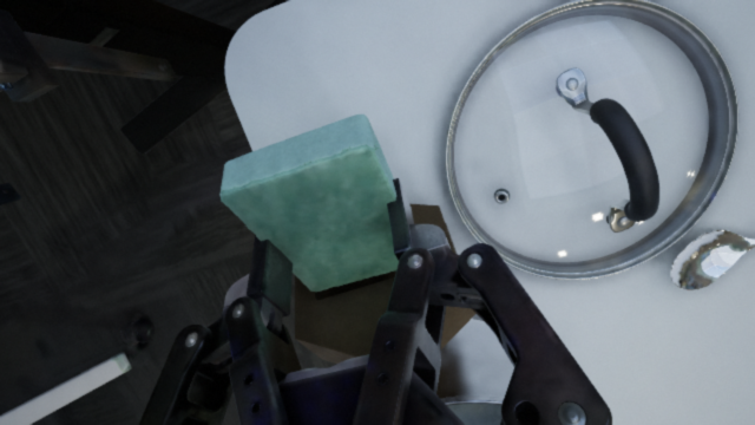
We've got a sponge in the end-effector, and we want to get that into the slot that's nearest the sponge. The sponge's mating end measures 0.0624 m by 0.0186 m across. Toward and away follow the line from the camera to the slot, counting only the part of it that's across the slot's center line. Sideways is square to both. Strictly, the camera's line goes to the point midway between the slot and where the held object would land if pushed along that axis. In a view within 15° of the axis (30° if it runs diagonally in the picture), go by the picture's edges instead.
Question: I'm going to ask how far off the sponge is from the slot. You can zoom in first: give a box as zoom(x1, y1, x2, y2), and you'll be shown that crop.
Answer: zoom(220, 70, 500, 350)
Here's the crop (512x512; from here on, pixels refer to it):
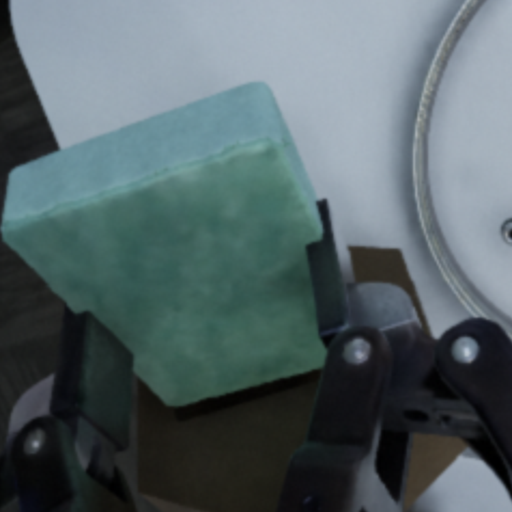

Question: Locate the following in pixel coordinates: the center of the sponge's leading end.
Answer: [269, 359]

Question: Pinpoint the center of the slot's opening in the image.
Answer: [274, 363]

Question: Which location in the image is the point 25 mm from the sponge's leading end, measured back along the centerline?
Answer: [236, 310]

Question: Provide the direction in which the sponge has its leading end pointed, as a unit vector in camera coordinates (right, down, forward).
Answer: [0.32, 0.59, 0.74]

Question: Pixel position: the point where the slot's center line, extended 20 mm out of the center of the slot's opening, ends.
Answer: [248, 326]

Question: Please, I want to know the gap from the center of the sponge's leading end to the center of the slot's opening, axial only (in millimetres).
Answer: 5.1

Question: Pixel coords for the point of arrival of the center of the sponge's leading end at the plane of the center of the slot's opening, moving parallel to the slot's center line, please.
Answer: [276, 368]

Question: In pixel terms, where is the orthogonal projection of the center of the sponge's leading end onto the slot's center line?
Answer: [268, 354]

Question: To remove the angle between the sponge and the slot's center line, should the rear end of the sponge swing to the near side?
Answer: no

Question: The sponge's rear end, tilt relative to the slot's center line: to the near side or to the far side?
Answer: near side

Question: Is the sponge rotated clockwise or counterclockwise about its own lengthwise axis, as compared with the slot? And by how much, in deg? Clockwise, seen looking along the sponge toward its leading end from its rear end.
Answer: 2 degrees clockwise

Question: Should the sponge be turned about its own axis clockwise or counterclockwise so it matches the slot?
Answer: counterclockwise

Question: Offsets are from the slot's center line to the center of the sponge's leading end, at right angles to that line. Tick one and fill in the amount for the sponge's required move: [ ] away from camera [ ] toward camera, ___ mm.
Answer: Away from camera, 1.6 mm

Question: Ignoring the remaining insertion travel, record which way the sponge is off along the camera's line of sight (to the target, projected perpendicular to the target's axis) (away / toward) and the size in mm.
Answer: Toward, 1.6 mm
